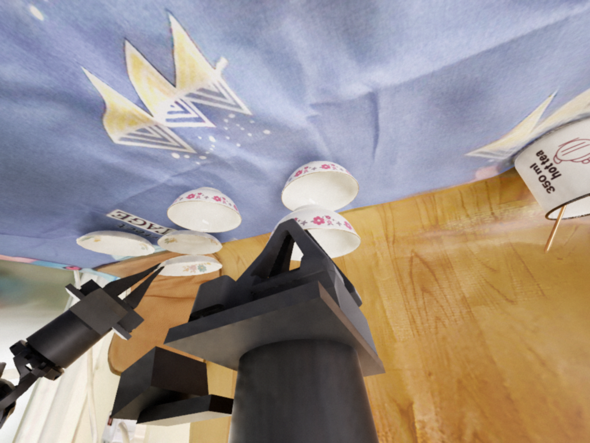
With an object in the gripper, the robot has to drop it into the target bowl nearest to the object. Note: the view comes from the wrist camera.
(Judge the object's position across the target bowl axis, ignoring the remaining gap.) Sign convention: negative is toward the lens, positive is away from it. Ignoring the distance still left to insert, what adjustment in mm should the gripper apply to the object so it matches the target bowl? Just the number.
17

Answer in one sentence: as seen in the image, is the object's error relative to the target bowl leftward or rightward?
Its error is leftward.

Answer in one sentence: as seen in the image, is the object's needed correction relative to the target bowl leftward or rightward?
Its needed correction is rightward.
